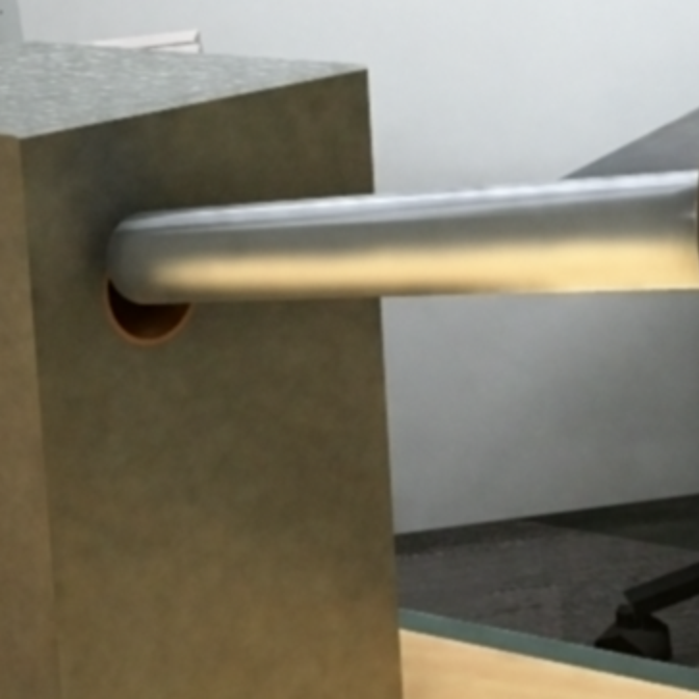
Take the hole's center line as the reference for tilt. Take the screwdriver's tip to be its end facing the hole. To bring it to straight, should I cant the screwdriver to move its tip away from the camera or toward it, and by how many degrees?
Tip toward the camera, 10°
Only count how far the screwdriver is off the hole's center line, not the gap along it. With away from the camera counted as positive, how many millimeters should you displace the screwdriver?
3.8 mm
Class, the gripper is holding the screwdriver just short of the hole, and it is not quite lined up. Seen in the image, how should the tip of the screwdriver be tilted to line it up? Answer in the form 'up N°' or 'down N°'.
up 6°
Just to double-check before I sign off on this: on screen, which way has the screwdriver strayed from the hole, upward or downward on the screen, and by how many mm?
Upward, 2.0 mm
